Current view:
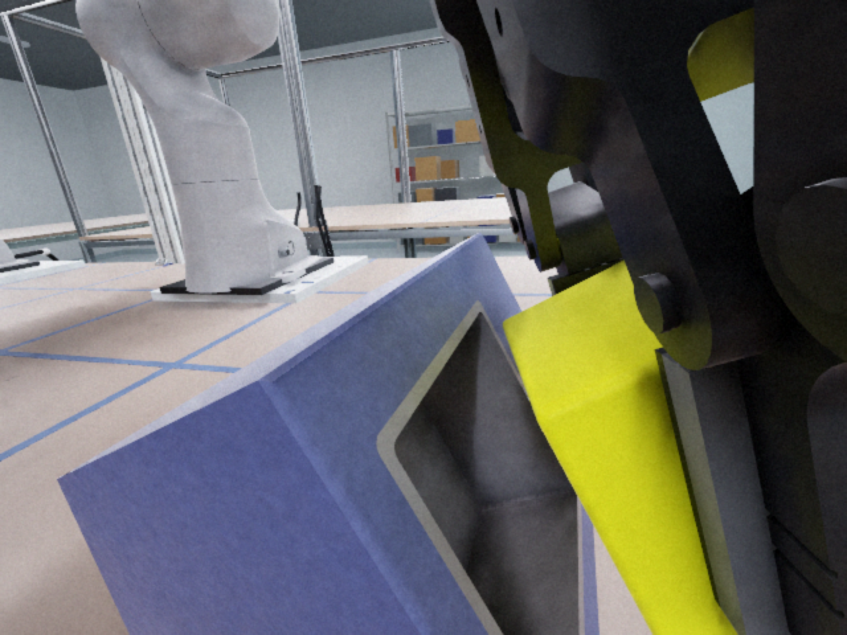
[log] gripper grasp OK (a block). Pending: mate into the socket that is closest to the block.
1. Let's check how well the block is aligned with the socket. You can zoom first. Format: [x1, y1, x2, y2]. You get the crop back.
[310, 155, 790, 635]
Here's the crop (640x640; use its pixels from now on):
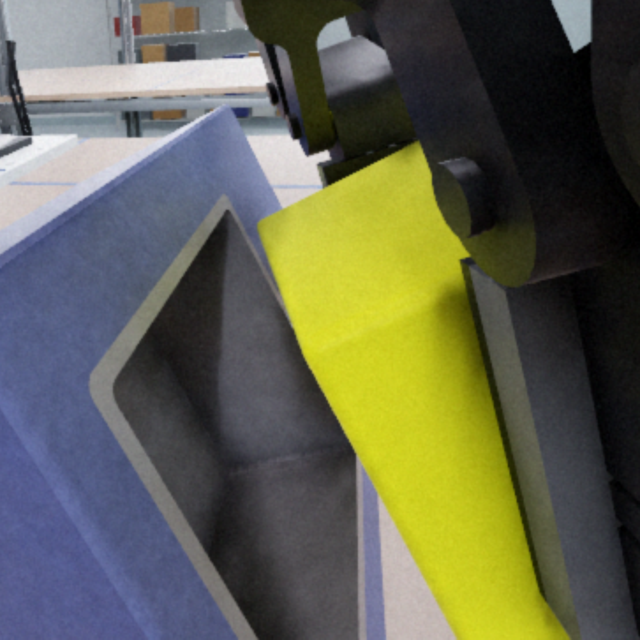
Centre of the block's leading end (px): (350, 418)
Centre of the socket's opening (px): (277, 429)
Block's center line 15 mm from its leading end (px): (457, 374)
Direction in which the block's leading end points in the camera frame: [-0.87, 0.46, 0.20]
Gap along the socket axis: 11 mm
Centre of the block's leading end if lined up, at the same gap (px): (349, 414)
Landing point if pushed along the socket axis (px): (278, 433)
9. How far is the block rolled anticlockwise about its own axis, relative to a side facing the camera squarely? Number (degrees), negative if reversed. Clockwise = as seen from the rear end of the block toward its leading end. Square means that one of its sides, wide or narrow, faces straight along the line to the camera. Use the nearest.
35
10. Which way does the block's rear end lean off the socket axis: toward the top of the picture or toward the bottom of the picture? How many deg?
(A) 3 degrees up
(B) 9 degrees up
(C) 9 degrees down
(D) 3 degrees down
B
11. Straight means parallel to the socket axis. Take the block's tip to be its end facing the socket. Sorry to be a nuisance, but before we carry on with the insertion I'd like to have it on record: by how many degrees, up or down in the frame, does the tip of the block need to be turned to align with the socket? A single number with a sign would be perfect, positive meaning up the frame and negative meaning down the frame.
+9°
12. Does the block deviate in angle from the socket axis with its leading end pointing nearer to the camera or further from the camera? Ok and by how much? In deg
Nearer, 12 degrees
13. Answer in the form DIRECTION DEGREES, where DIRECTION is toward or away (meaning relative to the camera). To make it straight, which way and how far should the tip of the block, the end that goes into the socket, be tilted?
away 12
